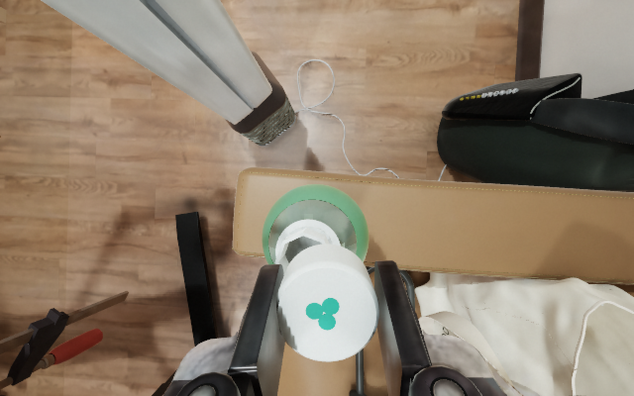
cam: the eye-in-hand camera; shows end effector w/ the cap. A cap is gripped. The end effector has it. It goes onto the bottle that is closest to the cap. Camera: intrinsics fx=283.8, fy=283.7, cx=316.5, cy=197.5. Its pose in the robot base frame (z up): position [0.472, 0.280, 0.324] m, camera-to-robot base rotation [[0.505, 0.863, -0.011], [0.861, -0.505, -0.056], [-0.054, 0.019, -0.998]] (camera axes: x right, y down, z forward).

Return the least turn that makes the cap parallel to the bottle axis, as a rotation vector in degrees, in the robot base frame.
[-2, -6, 0]
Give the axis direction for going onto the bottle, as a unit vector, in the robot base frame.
[0.00, 0.00, -1.00]
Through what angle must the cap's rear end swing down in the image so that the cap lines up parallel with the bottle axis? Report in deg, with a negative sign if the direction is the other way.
-6
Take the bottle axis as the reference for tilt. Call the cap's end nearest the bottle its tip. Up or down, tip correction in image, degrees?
Down 6°
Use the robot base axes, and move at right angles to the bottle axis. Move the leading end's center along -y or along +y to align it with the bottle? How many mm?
7.0 mm -y
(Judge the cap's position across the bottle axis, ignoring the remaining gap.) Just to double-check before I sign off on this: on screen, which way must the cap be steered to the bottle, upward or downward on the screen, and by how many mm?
Upward, 3.3 mm
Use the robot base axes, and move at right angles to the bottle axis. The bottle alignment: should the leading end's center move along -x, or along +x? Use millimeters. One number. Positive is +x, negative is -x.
-7.9
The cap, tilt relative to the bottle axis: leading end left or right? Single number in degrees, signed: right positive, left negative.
-1
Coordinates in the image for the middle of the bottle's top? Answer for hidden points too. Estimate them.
(303, 261)
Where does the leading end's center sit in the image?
(326, 286)
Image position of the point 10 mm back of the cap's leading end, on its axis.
(326, 300)
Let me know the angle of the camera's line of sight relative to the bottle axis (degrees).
15
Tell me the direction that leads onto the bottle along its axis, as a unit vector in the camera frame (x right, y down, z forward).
[0.05, -0.02, 1.00]
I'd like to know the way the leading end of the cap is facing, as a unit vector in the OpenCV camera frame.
[0.03, -0.12, 0.99]
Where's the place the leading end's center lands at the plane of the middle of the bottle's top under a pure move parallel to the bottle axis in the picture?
(327, 269)
